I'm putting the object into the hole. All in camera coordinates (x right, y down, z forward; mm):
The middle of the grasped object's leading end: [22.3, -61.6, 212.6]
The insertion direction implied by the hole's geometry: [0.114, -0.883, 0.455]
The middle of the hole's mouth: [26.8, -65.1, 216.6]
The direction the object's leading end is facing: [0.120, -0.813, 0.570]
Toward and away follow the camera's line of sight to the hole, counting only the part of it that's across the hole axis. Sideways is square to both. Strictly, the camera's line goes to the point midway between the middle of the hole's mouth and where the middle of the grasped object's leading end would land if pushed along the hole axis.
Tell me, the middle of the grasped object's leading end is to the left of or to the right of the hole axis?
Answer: left

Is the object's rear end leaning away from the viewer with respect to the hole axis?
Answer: no

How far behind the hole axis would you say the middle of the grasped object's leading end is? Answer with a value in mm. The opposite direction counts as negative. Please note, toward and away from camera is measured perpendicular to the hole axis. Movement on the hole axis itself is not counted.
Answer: -2.2
